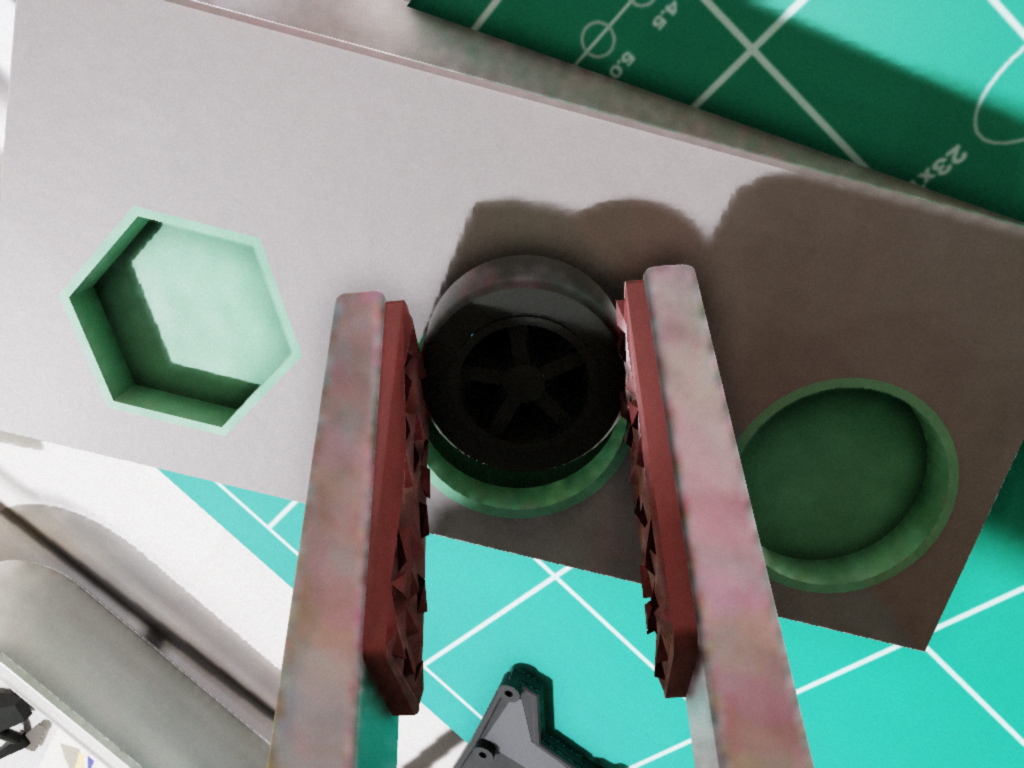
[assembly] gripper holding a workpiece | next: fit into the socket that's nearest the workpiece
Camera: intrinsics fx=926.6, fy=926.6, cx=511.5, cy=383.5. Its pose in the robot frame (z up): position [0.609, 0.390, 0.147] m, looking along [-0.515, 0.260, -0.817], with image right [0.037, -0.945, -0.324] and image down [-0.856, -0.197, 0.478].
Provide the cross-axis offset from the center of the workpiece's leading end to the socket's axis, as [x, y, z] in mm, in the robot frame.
[-9.2, -0.2, 2.2]
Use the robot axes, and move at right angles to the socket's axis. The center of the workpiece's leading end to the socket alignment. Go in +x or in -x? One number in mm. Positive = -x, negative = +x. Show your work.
Move right ≈ -0.7 mm, along [0.02, -0.95, -0.31]
Move away from the camera ≈ 9.4 mm, along [-0.97, -0.09, 0.21]
x: -0.7 × 0.02 + 9.4 × -0.97 = -9.1 mm
Final answer: +9.1
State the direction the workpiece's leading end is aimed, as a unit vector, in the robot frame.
[-0.11, 0.30, -0.95]
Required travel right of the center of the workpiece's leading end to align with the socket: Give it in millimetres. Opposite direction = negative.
-0.7
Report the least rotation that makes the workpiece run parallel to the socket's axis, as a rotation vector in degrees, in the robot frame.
[0, 7, 2]
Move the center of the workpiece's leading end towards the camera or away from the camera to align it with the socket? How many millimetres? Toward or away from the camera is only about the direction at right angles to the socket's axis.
Away, 9.4 mm
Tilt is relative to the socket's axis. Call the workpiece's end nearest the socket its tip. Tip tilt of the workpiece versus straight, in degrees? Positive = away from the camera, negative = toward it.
-7°
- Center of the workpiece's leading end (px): (524, 346)
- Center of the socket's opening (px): (517, 409)
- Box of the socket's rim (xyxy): [408, 302, 627, 509]
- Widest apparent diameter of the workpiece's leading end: 196 px
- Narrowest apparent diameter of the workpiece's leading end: 180 px
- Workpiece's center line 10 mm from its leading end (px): (524, 380)
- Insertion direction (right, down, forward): [0.02, -0.31, 0.95]
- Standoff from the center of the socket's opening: 3.0 mm
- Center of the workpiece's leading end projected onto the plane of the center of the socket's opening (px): (525, 340)
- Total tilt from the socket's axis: 7°
